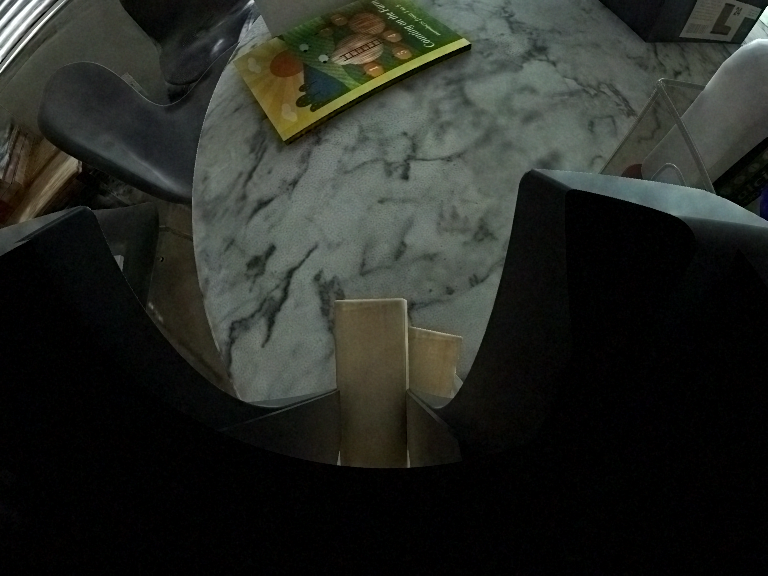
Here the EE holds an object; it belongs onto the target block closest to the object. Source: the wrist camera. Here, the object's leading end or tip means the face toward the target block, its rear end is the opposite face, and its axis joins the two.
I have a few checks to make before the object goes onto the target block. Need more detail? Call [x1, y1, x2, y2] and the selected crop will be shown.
[170, 166, 580, 576]
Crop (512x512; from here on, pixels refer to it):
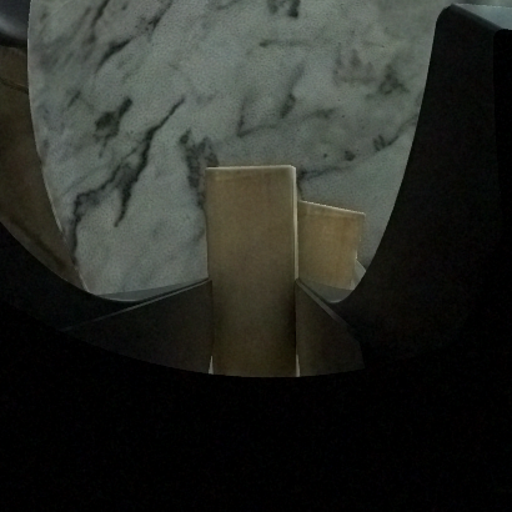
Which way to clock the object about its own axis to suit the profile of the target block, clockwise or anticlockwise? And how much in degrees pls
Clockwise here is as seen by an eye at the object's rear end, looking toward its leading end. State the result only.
13° clockwise
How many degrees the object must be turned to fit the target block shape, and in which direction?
13° clockwise
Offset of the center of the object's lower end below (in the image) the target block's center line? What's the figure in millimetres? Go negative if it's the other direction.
-8.7
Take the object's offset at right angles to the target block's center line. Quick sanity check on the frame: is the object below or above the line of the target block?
Above
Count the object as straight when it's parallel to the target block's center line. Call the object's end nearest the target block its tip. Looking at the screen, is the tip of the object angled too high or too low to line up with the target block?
Too high
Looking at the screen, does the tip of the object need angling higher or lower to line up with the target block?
Lower
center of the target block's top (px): [307, 312]
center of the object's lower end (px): [259, 290]
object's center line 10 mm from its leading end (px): [253, 299]
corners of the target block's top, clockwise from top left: [296, 198], [367, 212], [317, 420], [247, 403]
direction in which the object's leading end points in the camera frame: [0.13, 0.07, 0.99]
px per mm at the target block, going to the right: 2.9
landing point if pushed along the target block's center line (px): [267, 287]
